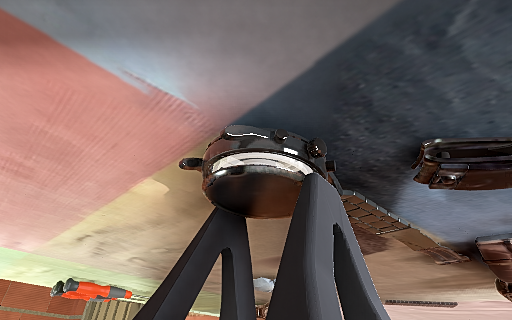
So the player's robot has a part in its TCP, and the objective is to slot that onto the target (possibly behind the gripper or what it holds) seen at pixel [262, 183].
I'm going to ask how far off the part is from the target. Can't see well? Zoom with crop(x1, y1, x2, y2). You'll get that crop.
crop(180, 50, 390, 260)
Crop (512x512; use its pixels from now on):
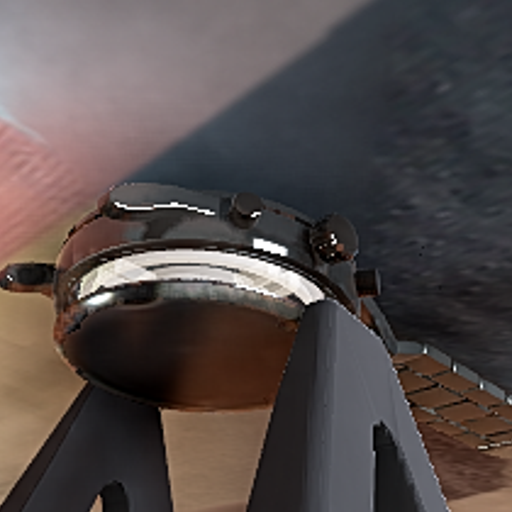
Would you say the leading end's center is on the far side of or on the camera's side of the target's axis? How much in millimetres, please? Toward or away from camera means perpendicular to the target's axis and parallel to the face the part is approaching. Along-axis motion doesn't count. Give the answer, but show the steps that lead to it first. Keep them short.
Leading end at [196, 347], target at [199, 325]
Gap along the axis ≈ 5.5 mm
Pushed straight on, it lands at [200, 312]
Its miss has a component of 12.8 px towards the camera
Scale that way ≈ 3.28 px/mm
Offset = 12.8 / 3.28 = 3.9 mm
Answer: camera's side, 3.9 mm
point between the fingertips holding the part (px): [222, 358]
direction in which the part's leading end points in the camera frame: [0.08, -0.85, 0.52]
